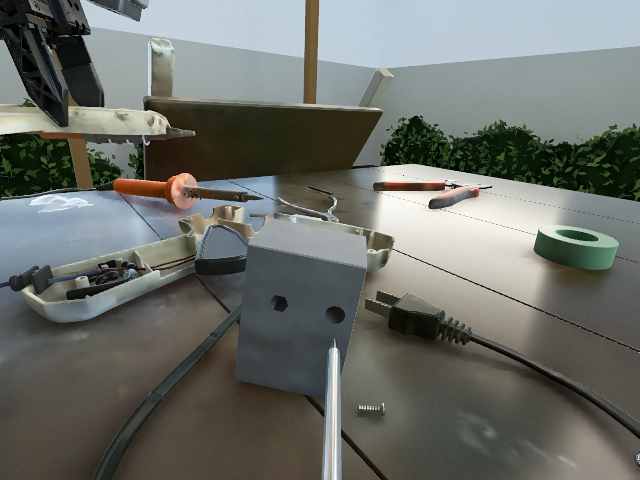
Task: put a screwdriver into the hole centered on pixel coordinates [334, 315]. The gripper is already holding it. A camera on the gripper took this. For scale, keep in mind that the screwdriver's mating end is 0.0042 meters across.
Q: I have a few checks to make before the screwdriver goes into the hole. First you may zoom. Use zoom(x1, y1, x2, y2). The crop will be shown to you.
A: zoom(270, 290, 410, 430)
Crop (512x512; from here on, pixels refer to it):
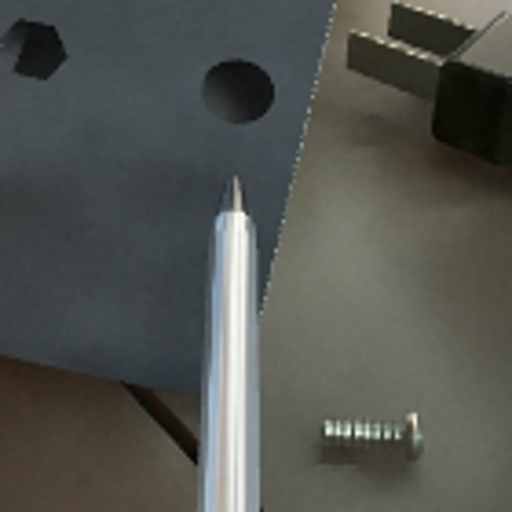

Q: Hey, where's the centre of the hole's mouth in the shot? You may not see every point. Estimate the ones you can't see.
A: (237, 92)

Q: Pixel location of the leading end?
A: (233, 180)

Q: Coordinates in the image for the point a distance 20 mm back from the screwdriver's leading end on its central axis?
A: (232, 335)

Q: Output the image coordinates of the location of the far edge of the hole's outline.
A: (233, 123)

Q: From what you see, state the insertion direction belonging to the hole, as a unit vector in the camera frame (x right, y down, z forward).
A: [0.11, -0.34, 0.94]

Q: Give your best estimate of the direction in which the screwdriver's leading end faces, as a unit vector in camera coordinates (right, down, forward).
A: [0.04, -0.36, 0.93]

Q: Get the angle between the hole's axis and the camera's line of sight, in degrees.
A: 32

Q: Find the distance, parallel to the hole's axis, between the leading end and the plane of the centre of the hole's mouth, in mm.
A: 2.5 mm

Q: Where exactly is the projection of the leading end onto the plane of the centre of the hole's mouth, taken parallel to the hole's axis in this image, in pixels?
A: (235, 164)

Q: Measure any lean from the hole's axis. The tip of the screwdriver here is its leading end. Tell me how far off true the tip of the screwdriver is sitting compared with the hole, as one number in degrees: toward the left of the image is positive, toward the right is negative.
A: 4°

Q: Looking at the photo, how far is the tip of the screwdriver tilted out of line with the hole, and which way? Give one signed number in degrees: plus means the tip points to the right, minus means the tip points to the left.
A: -4°

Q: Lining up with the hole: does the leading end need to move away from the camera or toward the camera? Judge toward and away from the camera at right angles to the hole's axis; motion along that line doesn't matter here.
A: toward

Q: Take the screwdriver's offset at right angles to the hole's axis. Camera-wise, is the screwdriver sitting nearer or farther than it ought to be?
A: farther

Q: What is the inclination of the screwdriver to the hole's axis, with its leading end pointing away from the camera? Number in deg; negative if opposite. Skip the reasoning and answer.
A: -1
